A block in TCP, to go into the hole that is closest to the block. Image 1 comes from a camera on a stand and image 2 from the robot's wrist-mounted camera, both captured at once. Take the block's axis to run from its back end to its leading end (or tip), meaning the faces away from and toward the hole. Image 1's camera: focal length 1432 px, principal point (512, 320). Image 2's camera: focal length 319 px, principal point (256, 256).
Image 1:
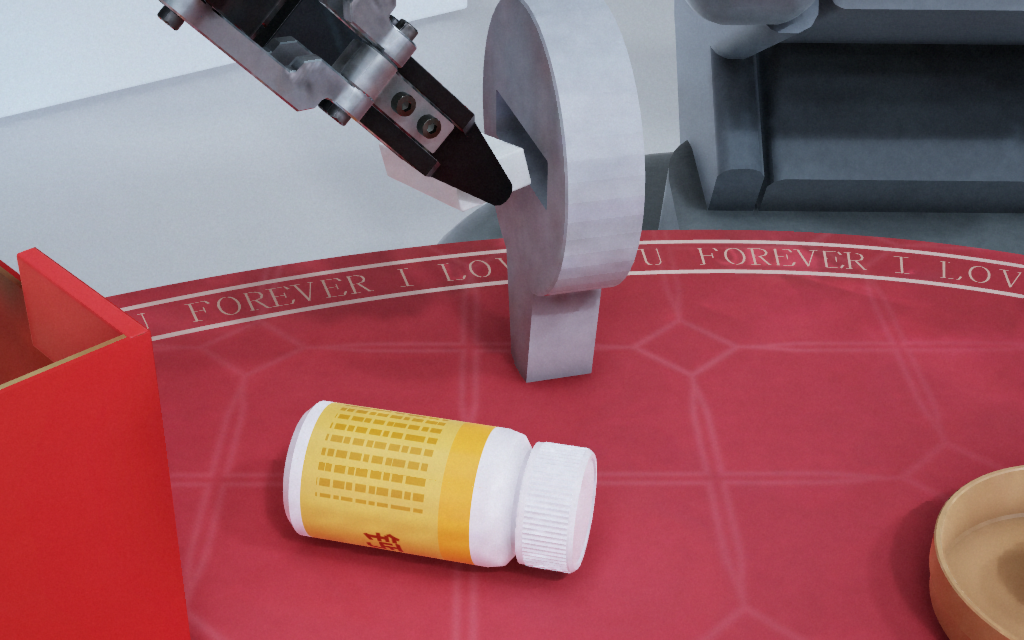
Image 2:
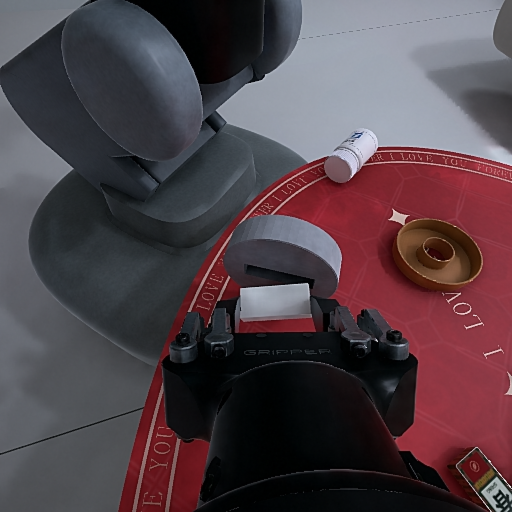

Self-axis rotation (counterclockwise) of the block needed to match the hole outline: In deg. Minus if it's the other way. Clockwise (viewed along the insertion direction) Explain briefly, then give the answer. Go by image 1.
Across its leading end, its midline runs from (481, 131) to (490, 166)
Matched to the hole, that would run from (483, 132) to (488, 165)
So it's rolled about 10° counterclockwise
Answer: -10

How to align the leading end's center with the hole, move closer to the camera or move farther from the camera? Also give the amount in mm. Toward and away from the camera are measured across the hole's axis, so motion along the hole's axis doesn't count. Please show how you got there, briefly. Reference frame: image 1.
Image 1: leading end at (485, 149), hole at (520, 147)
Image 2: leading end at (274, 287), hole at (278, 276)
Let g be the gap along the axis, d the offset away from image 1's camera, and s the offset downward in image 1
s ≈ -0.4 mm
In image 1 it looks 10.0 mm out along the axis: 0.97 g + 0.26 d = 10.0
In image 2 it looks -0.7 mm across the axis (right is positive): -0.87 d + 0.49 s = -0.7
Solving: g = 10.2 mm, d = 0.6 mm
Answer: closer, 0.6 mm

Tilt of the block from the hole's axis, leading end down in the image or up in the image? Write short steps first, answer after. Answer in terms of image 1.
Leading end at (485, 149)
20 mm back along its center line: (425, 173)
If it were straight, that would be at (418, 156)
The difference has a component of 17.8 px down in the image
At about 3.52 px/mm, that's 17.8 / 3.52 = 5.1 mm
Its back end leans asin(5.1 / 20) = 15° that way, so its leading end points up in the image
Answer: up

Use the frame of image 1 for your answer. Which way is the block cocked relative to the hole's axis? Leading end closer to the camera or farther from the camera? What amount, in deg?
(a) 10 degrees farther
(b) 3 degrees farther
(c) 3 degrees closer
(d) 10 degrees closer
a

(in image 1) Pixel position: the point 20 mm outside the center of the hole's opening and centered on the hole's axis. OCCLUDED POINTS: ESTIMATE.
(453, 154)

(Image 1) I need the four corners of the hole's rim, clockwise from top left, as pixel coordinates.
(496, 88), (548, 162), (546, 211), (496, 134)

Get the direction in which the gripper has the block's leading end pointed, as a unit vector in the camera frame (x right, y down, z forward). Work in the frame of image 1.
[0.85, -0.39, 0.36]

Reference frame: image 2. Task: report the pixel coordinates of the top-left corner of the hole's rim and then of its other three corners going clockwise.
(243, 263), (315, 279), (312, 289), (244, 273)

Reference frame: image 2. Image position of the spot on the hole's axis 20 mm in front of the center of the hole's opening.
(272, 299)

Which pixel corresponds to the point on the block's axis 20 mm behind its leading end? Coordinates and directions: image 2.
(275, 314)

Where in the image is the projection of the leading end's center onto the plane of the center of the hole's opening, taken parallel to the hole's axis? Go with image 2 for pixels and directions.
(277, 276)

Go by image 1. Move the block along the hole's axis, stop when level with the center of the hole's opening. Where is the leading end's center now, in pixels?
(519, 145)
